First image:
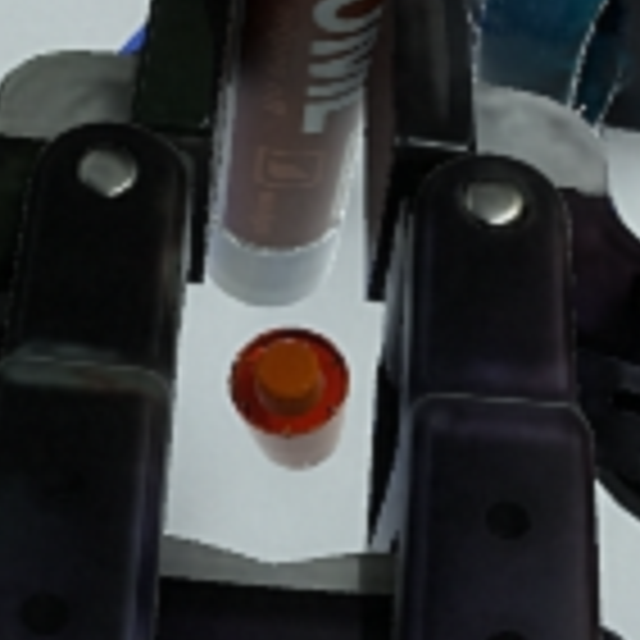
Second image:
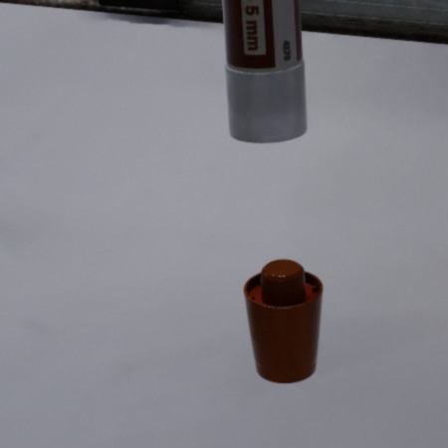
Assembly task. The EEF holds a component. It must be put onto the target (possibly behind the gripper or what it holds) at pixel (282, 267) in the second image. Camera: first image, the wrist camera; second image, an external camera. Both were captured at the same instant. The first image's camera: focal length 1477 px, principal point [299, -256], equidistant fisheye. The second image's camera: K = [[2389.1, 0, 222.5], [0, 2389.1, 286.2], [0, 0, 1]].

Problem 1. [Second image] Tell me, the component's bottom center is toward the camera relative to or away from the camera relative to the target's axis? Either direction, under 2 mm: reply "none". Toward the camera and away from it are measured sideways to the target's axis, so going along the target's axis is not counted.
none
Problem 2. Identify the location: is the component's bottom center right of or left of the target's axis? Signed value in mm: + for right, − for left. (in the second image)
-2
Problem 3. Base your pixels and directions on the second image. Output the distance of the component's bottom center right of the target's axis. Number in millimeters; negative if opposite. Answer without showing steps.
-2
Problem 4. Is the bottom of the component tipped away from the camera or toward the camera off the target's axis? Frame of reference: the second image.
toward
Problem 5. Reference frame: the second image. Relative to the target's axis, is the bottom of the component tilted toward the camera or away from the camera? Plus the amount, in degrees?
9° toward
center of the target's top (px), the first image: [286, 367]
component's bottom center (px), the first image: [267, 247]
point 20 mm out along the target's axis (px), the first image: [275, 312]
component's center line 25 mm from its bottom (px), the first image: [281, 155]
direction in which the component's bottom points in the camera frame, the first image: [-0.09, 0.71, 0.70]
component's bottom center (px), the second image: [268, 131]
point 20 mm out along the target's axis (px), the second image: [279, 192]
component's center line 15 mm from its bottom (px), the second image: [264, 68]
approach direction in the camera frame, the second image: [0.04, 0.86, 0.50]
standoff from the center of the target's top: 36 mm
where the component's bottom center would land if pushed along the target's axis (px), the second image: [273, 268]
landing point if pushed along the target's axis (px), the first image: [287, 354]
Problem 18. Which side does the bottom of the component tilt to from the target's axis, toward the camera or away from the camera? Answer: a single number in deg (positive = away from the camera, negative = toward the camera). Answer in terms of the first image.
3
